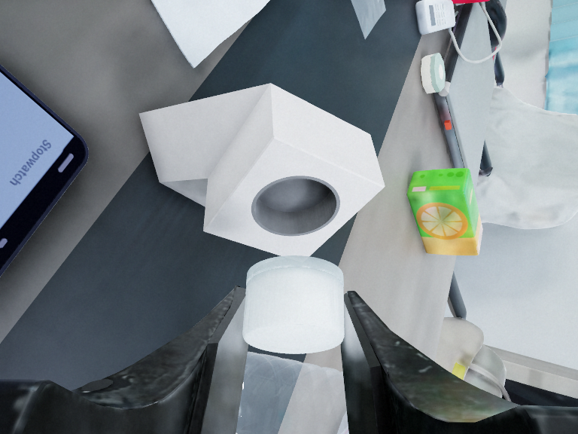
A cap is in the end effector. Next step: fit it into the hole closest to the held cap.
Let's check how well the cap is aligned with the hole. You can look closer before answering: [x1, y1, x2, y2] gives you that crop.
[130, 110, 450, 430]
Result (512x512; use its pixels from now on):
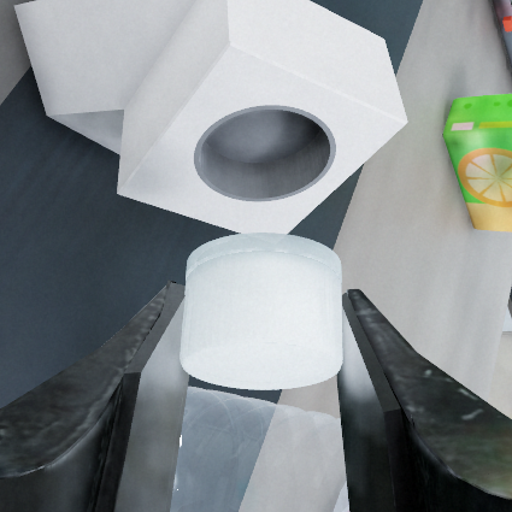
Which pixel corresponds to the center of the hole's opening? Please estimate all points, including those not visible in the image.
(264, 157)
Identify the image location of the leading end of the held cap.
(263, 268)
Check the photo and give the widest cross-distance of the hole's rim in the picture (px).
131
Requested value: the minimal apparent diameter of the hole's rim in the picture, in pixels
88
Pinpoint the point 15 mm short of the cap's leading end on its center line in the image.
(262, 339)
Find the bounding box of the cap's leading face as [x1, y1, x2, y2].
[186, 232, 341, 297]
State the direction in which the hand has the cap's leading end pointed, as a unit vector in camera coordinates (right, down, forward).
[0.03, -0.85, 0.53]
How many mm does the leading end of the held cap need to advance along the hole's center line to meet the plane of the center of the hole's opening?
37 mm
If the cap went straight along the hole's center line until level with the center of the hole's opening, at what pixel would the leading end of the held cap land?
(253, 139)
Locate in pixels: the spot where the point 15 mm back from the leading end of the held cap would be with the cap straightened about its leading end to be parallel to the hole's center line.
(268, 334)
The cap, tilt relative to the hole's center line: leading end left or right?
right
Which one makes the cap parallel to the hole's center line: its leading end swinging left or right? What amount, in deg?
5 deg left
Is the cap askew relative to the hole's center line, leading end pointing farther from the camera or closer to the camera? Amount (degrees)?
8 deg closer
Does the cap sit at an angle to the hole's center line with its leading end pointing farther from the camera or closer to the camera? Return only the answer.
closer
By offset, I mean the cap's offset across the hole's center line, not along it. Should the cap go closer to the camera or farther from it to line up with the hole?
Farther
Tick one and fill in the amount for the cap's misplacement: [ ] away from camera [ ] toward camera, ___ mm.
Toward camera, 7 mm
